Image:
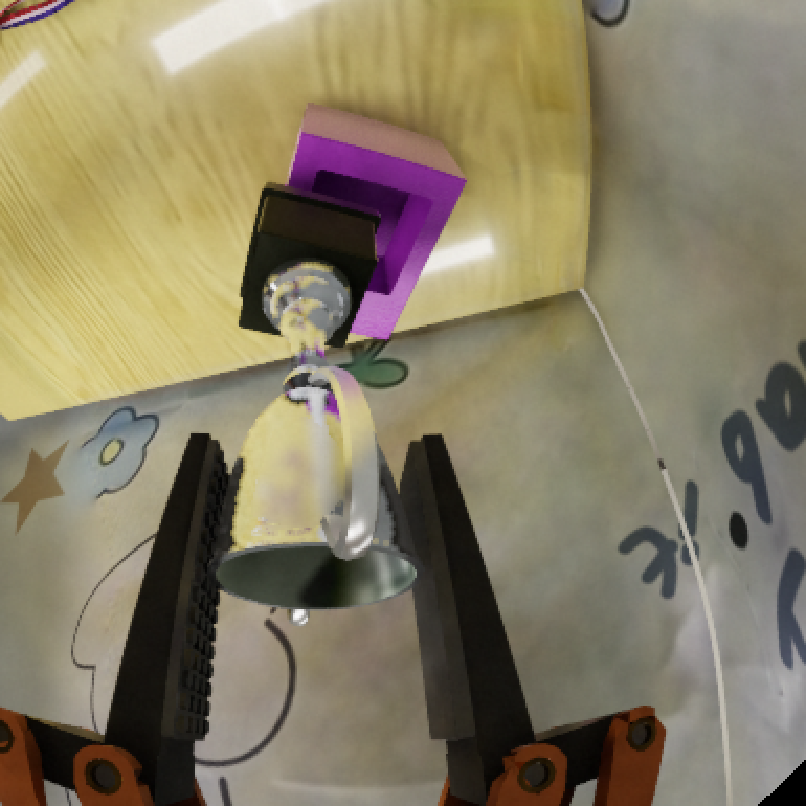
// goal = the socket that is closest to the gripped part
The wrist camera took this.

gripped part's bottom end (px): (306, 250)
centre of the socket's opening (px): (358, 238)
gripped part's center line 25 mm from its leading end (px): (304, 281)
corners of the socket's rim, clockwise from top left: (318, 168), (434, 200), (390, 295), (288, 274)
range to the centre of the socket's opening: 19.8 cm
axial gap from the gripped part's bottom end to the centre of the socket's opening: 17 mm
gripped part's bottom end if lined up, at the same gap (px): (360, 258)
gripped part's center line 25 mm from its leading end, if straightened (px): (304, 287)
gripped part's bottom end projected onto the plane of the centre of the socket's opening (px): (307, 230)
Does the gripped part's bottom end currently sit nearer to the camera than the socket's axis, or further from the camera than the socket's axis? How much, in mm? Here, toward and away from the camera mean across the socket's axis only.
5 mm nearer
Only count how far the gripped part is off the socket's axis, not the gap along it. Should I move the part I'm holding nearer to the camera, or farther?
I should move it farther.
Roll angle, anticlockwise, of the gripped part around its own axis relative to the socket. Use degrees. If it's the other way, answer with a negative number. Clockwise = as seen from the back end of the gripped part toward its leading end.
-1
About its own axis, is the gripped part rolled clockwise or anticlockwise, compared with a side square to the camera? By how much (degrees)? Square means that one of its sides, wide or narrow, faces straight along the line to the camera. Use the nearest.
12° clockwise
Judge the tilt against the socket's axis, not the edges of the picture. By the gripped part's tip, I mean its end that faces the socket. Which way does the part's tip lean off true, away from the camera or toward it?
Away
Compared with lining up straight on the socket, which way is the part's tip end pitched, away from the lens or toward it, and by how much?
Away from the lens, 6°
